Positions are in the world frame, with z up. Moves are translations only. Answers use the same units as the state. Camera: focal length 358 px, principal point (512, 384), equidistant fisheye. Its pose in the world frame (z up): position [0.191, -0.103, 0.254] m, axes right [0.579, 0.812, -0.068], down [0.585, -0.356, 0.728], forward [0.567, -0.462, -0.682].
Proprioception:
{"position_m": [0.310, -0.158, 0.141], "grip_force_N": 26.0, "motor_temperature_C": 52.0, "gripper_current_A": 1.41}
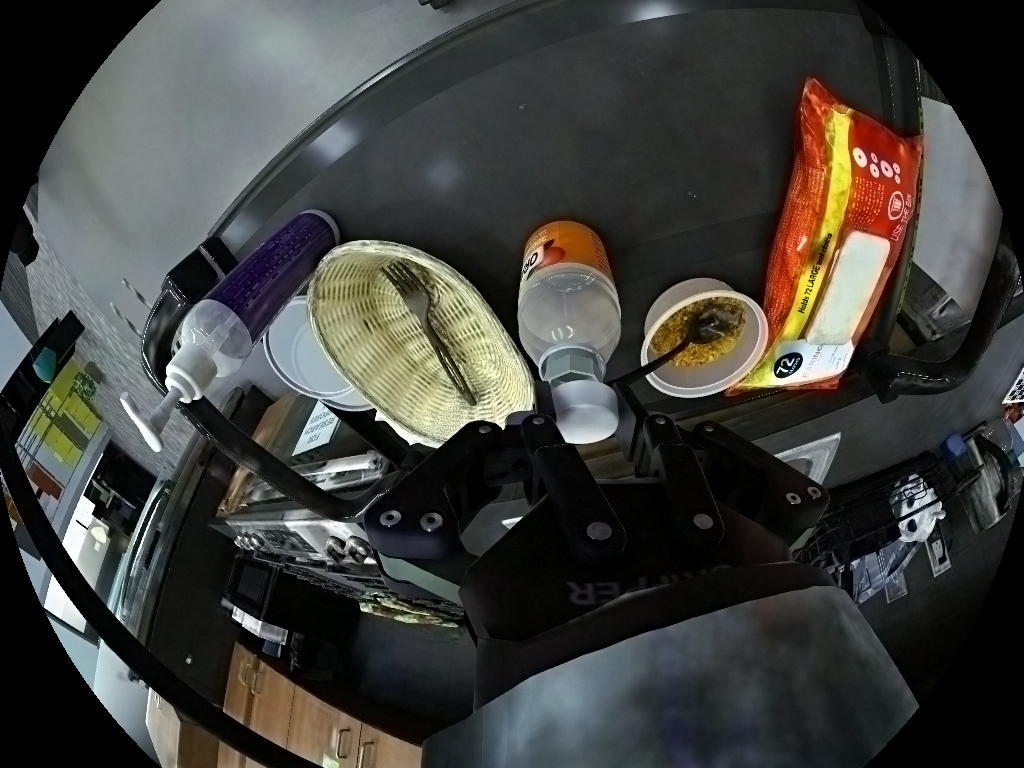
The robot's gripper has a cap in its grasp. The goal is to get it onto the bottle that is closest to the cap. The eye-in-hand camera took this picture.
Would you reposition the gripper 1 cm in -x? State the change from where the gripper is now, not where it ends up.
[-0.010, 0.000, 0.000]

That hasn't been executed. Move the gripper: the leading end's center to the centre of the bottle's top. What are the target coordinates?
[0.305, -0.159, 0.138]
